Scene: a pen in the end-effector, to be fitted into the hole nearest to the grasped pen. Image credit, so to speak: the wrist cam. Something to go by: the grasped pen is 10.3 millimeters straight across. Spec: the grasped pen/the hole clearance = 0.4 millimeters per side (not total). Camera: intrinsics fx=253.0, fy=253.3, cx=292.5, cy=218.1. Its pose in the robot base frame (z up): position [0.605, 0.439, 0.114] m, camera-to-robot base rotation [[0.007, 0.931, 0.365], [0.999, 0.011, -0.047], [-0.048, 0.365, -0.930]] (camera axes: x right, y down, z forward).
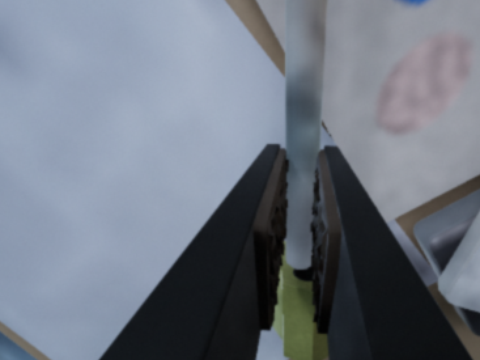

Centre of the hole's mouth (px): [309, 271]
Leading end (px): [300, 264]
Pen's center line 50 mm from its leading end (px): [303, 111]
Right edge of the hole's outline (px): [324, 272]
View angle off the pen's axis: 56°
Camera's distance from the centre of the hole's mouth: 9.3 cm
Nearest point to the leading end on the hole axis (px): [309, 264]
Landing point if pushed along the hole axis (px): [300, 271]

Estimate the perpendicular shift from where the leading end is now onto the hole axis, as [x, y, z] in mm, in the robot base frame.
[0.0, 3.3, 0.0]

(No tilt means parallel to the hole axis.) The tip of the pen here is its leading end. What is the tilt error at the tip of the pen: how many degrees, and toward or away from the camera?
2° away from the camera

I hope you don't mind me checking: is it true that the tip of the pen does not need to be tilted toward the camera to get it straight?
No

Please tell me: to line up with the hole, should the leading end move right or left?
Right

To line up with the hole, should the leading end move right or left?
Right

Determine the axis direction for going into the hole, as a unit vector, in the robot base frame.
[1.00, -0.01, 0.00]

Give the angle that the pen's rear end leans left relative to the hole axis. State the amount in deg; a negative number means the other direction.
0
